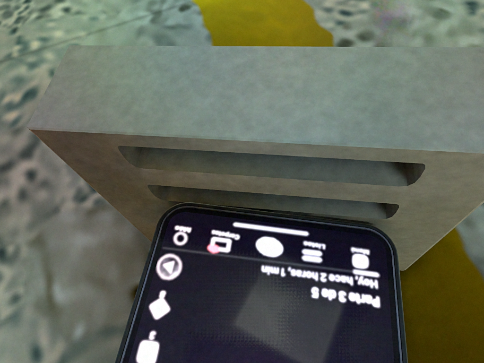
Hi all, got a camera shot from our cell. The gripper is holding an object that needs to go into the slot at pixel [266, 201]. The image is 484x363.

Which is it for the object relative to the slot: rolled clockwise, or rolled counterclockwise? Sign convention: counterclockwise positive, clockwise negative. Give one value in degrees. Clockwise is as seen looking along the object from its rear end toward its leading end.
-5
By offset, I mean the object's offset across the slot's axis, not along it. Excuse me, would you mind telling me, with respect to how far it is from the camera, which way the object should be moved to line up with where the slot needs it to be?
Nearer the camera
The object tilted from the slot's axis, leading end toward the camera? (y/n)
No
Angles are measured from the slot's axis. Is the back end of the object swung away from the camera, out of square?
No
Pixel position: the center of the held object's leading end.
[276, 217]
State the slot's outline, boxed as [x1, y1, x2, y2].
[145, 184, 401, 220]
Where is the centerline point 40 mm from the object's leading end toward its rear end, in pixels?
[262, 345]
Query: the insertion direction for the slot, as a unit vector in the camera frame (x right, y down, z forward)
[0.14, -0.88, 0.45]
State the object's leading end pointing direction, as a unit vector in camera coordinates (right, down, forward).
[0.15, -0.84, 0.52]
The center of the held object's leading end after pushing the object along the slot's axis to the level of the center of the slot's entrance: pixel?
[276, 214]
